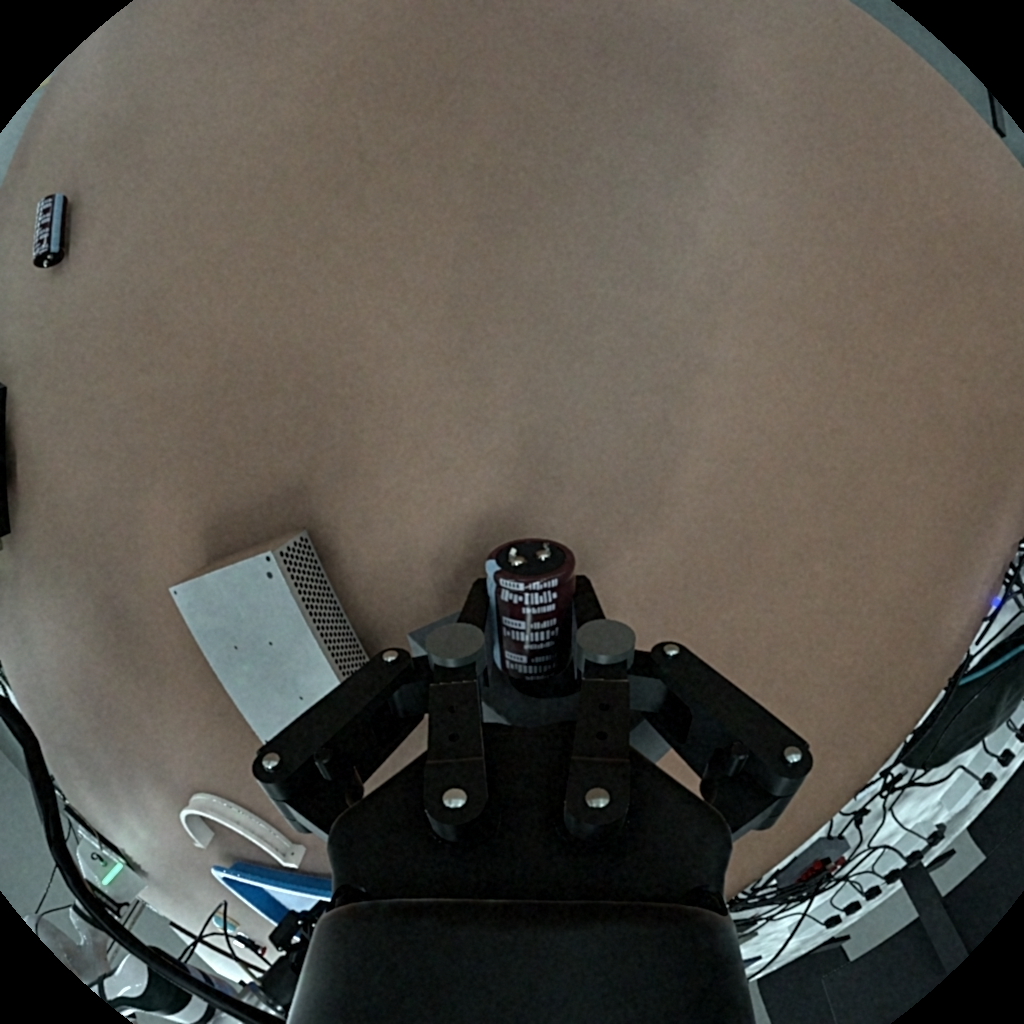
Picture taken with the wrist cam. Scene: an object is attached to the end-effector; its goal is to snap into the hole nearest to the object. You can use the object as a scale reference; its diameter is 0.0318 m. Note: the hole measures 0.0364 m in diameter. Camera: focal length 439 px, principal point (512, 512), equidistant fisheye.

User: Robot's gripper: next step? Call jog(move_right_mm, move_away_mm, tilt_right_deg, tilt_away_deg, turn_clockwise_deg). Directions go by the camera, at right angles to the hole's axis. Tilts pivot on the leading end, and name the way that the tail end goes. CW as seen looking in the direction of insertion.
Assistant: jog(7.2, -5.2, -6, 8, 0)

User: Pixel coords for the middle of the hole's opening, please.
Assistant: (553, 669)

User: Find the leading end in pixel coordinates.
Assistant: (533, 655)

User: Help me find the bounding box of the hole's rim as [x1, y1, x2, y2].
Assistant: [509, 644, 599, 698]

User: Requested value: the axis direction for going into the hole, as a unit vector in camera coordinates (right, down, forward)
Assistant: [0.16, 0.95, 0.27]

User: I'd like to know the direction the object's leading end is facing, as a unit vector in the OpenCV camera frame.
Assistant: [0.05, 0.92, 0.40]

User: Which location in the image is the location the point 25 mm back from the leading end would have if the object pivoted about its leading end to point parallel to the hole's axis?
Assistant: (524, 602)

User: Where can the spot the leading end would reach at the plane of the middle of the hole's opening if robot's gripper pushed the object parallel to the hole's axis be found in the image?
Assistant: (535, 664)

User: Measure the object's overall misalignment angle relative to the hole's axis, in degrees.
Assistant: 10
